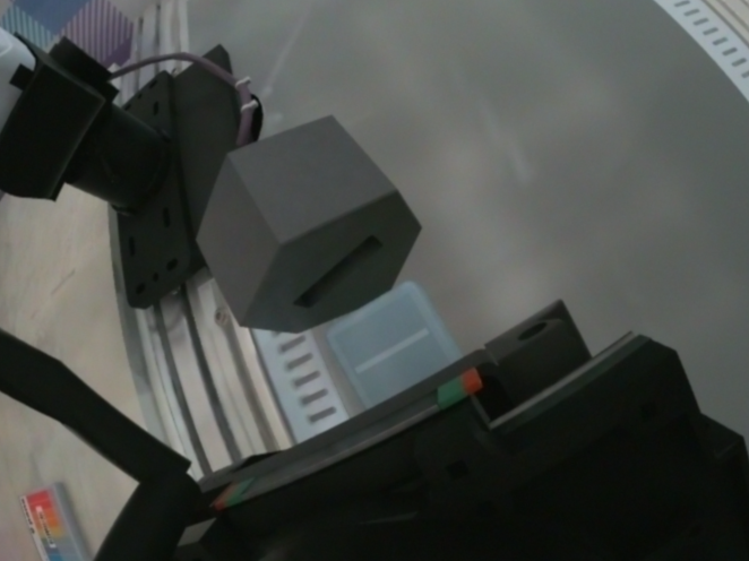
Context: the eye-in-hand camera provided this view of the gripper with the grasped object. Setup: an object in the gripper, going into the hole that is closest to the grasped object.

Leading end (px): (369, 305)
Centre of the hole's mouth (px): (338, 273)
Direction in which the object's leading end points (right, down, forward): [-0.50, -0.85, 0.18]
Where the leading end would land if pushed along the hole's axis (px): (343, 269)
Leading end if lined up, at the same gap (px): (364, 309)
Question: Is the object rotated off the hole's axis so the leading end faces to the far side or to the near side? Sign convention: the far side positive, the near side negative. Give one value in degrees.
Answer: -8.1
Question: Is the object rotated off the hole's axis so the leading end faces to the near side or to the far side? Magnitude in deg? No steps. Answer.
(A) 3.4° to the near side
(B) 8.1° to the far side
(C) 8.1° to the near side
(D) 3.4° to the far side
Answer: C
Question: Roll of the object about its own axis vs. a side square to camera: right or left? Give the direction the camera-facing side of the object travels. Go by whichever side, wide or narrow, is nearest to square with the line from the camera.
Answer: Left
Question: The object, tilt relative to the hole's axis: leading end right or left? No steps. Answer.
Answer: Right
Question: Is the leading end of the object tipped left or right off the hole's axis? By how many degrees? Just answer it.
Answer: Right, 7.6°
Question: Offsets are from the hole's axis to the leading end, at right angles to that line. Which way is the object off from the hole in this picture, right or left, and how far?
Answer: Right, 2.4 mm
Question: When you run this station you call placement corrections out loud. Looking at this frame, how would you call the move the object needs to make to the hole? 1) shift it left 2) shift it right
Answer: 1
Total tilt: 11.0°
